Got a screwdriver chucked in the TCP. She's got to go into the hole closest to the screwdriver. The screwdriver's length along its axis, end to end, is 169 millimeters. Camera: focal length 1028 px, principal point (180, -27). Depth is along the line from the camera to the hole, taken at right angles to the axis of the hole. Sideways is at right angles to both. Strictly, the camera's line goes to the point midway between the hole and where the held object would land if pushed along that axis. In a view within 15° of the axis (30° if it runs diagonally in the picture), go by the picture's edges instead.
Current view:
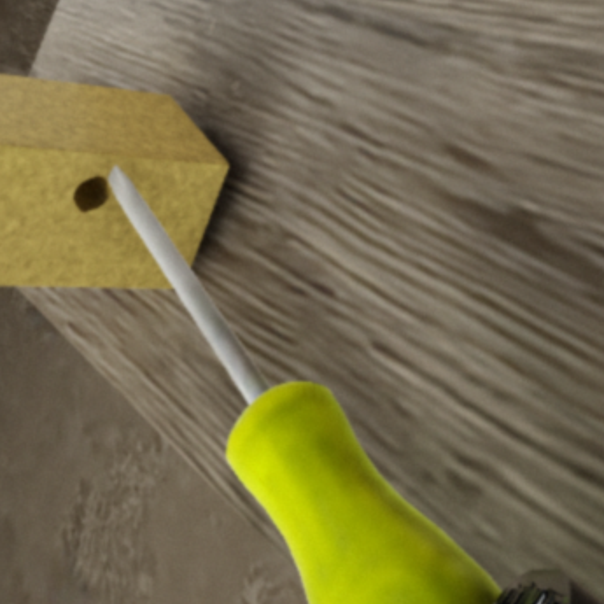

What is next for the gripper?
Swing the screwdriver's tail end 6° nearer to the camera, pivoting on its leading end. Shift the screwdriver 6.8 mm to the left and 5.2 mm further from the camera. Then guide it straight in.

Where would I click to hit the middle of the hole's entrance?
(92, 194)

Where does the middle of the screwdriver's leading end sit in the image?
(112, 172)

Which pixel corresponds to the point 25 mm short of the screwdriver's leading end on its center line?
(157, 240)

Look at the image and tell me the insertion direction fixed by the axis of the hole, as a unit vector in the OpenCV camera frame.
[-0.41, -0.36, 0.84]

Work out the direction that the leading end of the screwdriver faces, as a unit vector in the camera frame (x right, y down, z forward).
[-0.45, -0.45, 0.77]

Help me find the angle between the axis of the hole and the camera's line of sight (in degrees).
39

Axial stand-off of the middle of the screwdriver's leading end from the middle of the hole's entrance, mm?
3.9 mm

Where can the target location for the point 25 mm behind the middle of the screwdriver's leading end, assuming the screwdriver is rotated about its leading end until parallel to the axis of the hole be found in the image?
(152, 232)

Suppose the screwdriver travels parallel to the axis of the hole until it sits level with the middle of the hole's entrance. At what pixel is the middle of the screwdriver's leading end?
(106, 164)
